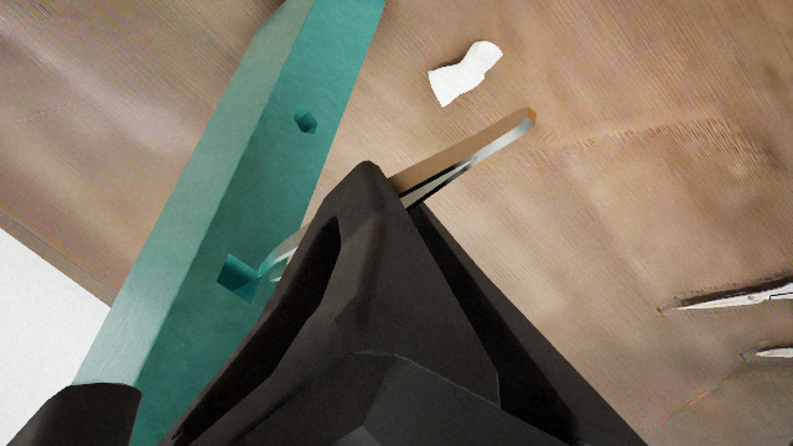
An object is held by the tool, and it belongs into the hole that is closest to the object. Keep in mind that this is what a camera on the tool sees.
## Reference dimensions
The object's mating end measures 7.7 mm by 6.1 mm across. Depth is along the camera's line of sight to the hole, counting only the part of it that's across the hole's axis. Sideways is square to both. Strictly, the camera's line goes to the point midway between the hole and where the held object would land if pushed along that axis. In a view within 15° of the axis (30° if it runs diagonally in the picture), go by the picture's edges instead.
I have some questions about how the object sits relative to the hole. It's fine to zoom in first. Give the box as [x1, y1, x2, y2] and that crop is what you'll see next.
[190, 220, 320, 350]
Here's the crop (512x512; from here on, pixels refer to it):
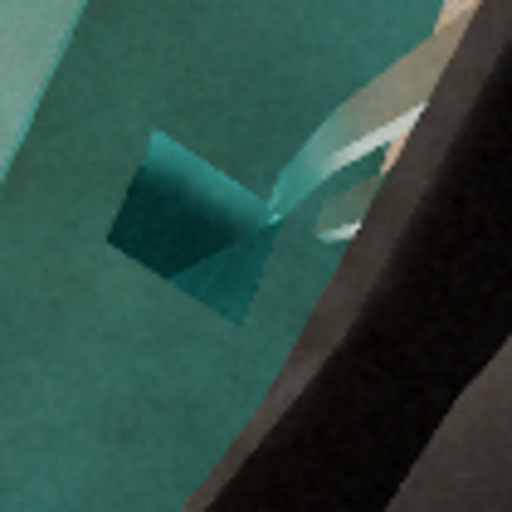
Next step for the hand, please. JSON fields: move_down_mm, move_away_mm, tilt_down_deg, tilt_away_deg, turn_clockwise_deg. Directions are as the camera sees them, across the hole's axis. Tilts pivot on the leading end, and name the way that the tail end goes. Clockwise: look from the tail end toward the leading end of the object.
{"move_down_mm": -2.0, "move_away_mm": 0.2, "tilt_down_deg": 2, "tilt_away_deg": 2, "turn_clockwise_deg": 4}
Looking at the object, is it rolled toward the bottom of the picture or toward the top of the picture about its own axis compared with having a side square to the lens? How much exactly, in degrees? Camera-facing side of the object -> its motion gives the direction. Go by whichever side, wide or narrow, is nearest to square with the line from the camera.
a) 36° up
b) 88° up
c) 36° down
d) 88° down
c
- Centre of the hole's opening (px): (197, 227)
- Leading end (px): (303, 208)
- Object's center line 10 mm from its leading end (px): (395, 153)
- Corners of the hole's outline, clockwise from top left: (155, 127), (286, 214), (240, 328), (105, 241)
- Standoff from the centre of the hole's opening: 0.010 m
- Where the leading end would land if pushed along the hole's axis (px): (210, 257)
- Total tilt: 3°
